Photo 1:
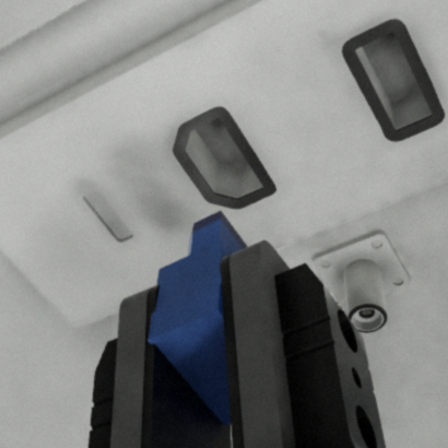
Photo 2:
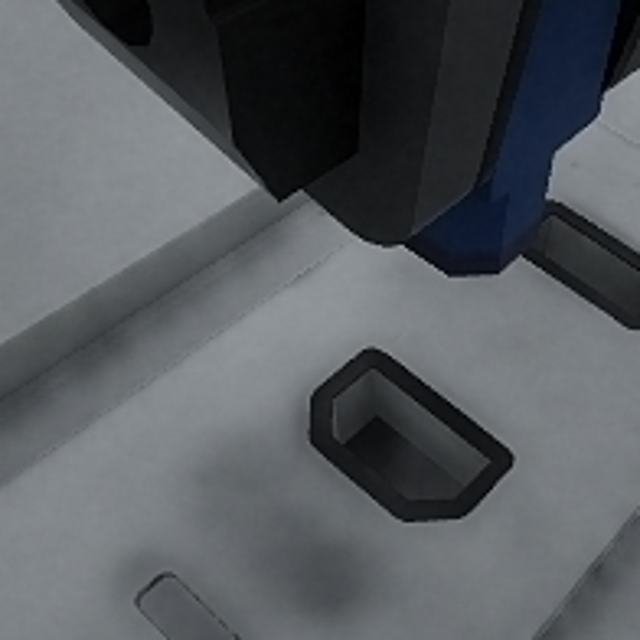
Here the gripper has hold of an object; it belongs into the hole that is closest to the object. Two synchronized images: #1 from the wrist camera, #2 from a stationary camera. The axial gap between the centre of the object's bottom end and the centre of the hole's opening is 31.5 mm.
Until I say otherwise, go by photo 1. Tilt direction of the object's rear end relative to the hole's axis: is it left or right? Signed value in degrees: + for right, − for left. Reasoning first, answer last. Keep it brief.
Leading end at (228, 256)
20 mm back along its center line: (223, 339)
If it were straight, that would be at (223, 340)
The difference has a component of 0.2 px right
At about 6.59 px/mm, that's 0.2 / 6.59 = 0.0 mm
Its rear end leans asin(0.0 / 20) = 0° that way
=> 0
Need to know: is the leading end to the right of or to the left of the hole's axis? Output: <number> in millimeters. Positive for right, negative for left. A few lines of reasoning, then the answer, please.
Leading end at (228, 256), hole at (220, 163)
Gap along the axis ≈ 31.5 mm
Pushed straight in, it lands at (235, 153)
Its miss has a component of 13.7 px right
Scale that way ≈ 5.06 px/mm
Offset = 13.7 / 5.06 = 2.7 mm
=> +2.7
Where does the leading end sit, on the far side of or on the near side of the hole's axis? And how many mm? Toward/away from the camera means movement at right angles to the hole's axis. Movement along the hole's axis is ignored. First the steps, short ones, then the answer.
Photo 1: leading end at (228, 256), hole at (220, 163)
Photo 2: leading end at (420, 208), hole at (400, 438)
Let g be the gap along the axis, d the offset away from photo 1's camera, and s the offset to the right in photo 1
s ≈ 2.7 mm
In photo 1 it looks 15.4 mm out along the axis: 0.56 g + 0.83 d - 0.01 s = 15.4
In photo 2 it looks 17.9 mm out along the axis: 0.48 g - 0.86 d + 0.17 s = 17.9
Solving: g = 31.5 mm, d = -2.7 mm
=> near side, 2.7 mm
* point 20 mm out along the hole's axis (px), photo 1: (215, 225)
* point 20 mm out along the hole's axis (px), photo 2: (396, 329)
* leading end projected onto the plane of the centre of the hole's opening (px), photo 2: (419, 414)
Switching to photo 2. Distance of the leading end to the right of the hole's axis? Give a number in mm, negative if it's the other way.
+2.1
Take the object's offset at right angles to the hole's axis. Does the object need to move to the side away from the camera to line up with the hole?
No
